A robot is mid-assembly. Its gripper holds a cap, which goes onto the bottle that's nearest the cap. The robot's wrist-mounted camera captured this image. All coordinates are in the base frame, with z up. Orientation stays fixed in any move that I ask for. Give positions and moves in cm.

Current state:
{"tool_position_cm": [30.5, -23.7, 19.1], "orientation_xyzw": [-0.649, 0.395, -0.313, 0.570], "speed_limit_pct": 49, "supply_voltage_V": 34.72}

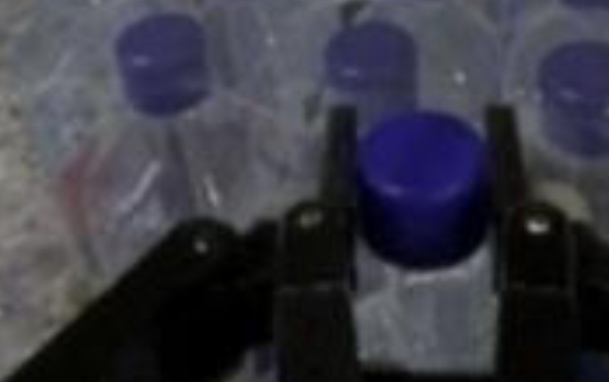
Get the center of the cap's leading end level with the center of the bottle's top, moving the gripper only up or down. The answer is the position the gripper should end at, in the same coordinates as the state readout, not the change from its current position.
[30.5, -23.7, 18.3]
